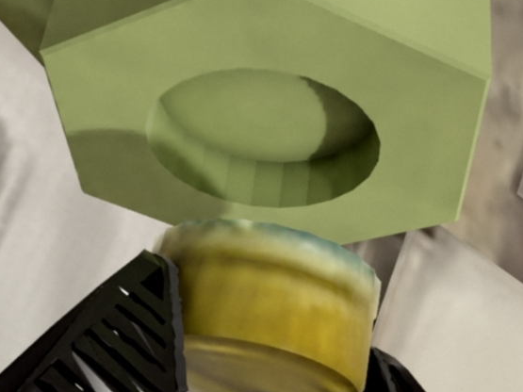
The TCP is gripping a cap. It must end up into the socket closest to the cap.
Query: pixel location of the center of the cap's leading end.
[264, 270]
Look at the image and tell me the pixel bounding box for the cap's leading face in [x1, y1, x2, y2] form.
[150, 218, 381, 315]
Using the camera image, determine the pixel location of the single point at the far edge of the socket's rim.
[254, 206]
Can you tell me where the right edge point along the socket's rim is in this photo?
[379, 158]
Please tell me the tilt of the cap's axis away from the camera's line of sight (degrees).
68
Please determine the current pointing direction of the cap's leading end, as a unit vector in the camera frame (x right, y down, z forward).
[0.20, -0.87, 0.45]
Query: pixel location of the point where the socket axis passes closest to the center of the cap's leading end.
[243, 283]
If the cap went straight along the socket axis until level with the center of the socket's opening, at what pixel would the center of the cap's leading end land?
[281, 129]
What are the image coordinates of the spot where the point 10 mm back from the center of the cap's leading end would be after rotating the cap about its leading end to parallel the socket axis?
[255, 345]
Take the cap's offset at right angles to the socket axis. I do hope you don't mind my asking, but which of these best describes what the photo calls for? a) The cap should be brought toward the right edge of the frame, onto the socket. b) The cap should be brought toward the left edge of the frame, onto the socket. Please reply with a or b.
b
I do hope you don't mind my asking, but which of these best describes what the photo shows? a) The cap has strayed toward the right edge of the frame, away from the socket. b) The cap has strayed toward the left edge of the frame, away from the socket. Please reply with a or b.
a
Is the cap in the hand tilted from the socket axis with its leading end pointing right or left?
right
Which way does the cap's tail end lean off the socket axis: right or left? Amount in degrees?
3 degrees left
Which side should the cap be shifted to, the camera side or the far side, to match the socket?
The far side, 3.9 mm.
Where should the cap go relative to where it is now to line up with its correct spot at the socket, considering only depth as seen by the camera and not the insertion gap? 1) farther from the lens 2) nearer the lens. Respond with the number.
1
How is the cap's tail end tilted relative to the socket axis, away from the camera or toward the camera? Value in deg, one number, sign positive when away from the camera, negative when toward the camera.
7
